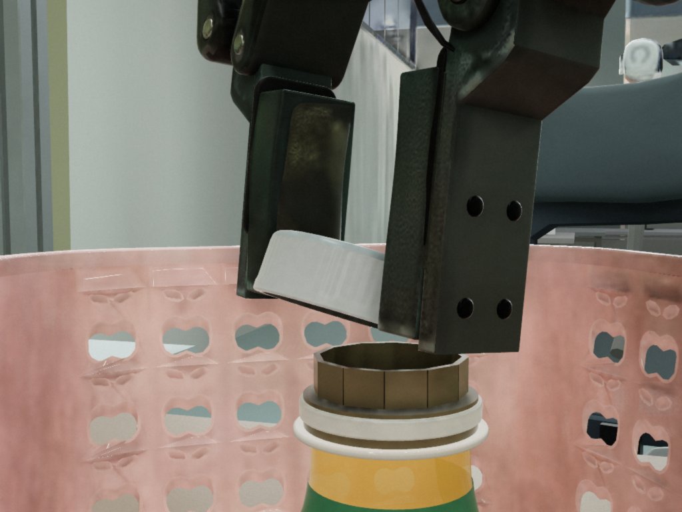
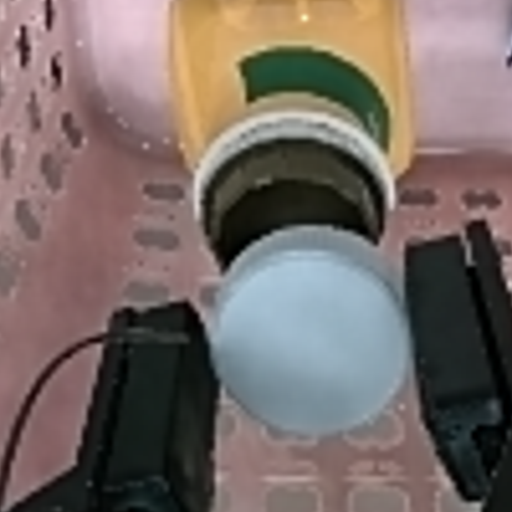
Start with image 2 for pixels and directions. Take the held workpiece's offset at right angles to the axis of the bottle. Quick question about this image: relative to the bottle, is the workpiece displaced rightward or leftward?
It's displaced rightward.

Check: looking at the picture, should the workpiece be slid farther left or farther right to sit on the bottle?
Farther left

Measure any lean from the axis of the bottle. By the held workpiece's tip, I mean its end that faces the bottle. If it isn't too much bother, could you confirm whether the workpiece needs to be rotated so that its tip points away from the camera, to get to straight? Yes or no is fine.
No

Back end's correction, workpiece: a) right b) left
a

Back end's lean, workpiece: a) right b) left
b

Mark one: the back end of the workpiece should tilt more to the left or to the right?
right

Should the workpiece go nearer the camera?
Yes

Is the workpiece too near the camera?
No
